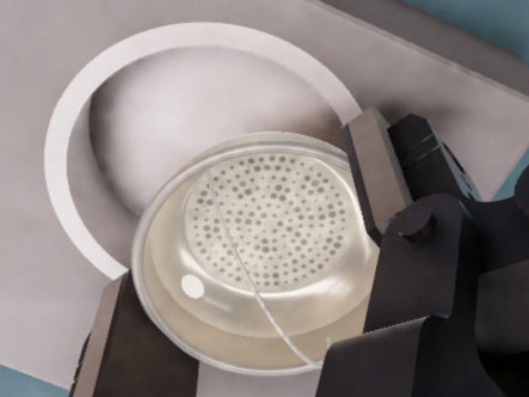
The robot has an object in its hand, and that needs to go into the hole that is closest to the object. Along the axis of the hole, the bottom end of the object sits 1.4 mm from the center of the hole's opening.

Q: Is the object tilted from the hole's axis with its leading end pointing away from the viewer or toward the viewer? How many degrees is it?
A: away, 2°

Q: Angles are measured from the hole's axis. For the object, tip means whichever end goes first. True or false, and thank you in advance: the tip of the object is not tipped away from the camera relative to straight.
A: False

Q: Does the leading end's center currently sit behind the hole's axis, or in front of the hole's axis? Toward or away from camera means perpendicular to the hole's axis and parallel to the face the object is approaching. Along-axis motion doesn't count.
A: behind

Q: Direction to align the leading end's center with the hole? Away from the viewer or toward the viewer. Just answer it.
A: toward

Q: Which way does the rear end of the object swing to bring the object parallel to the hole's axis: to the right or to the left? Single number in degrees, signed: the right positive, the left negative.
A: -4

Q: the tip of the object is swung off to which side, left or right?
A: left
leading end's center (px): (269, 222)
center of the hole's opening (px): (209, 180)
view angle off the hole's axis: 32°
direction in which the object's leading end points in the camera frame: [0.00, -0.40, 0.92]
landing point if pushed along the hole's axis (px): (269, 218)
